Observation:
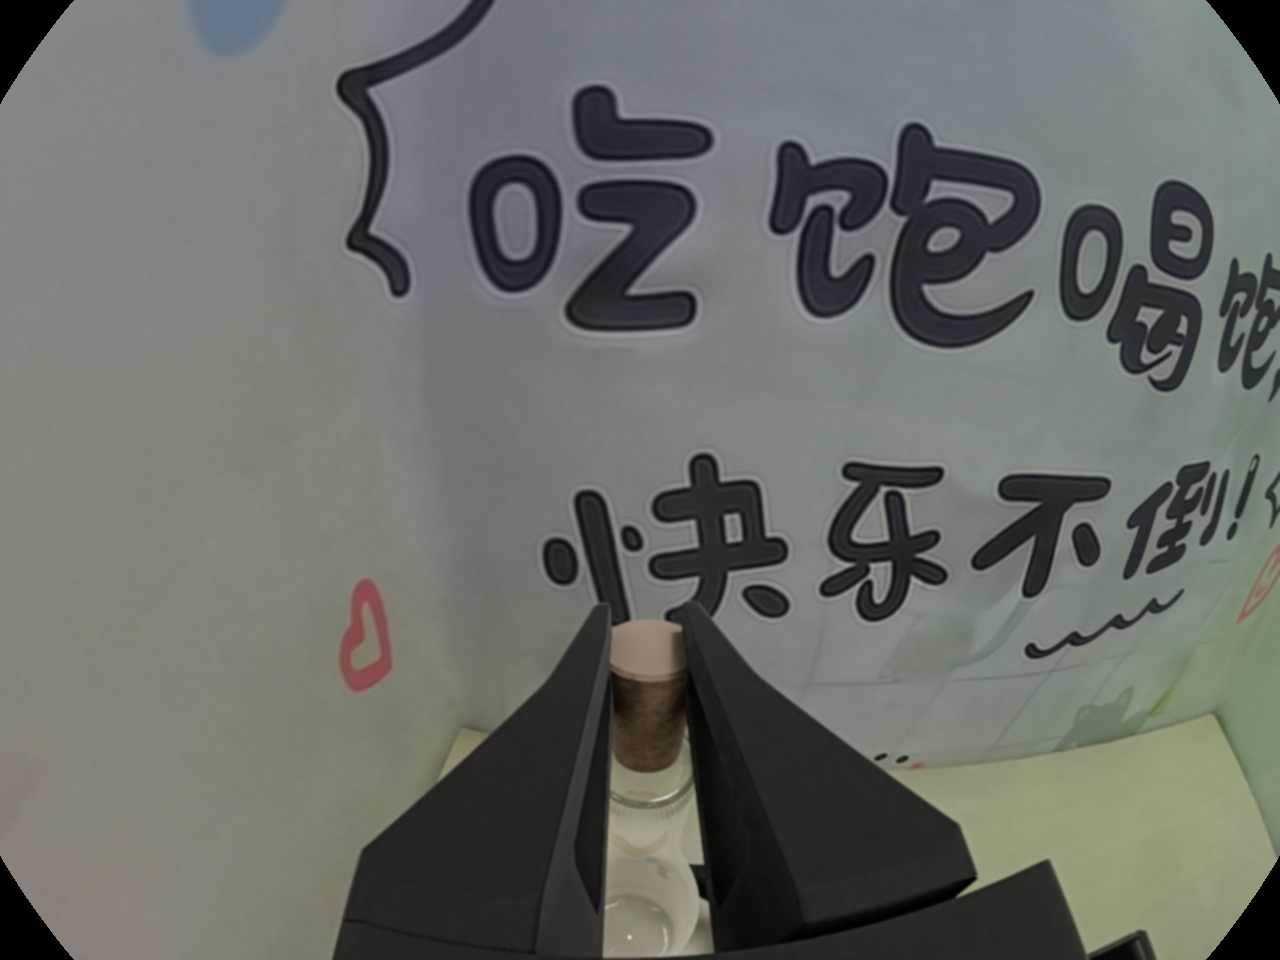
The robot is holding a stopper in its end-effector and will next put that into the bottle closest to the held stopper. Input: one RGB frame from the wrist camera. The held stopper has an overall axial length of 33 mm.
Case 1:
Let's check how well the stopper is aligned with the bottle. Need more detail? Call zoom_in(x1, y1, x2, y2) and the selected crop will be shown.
zoom_in(530, 620, 740, 830)
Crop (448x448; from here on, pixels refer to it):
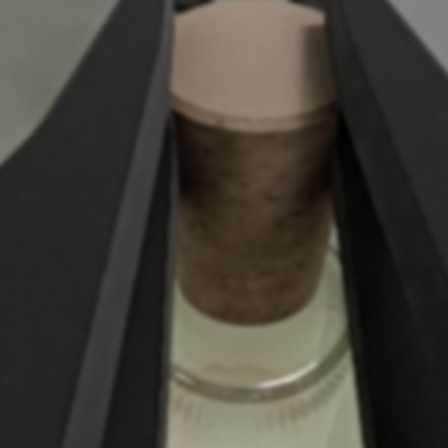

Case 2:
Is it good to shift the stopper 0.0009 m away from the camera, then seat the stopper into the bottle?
Not yet. That move goes the wrong way. Tilt the stopper's back end 14 degrees towards the camera, pivoting on its leading end. Move the stopper 0.0009 m towards the camera. Then slide it straight in.
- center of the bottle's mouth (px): (245, 296)
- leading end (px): (247, 279)
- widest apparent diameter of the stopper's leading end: 144 px
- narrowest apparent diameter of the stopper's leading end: 100 px
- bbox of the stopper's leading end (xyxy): [175, 231, 320, 331]
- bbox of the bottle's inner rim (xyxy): [151, 221, 337, 377]
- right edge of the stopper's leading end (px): (320, 282)
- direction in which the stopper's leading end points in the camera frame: [-0.02, 0.96, 0.29]
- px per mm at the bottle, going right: 8.5
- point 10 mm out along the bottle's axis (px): (248, 256)
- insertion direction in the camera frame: [-0.03, 0.86, 0.51]
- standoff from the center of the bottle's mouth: 0.0029 m
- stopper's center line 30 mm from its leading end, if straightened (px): (258, 132)
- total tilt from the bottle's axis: 14 degrees
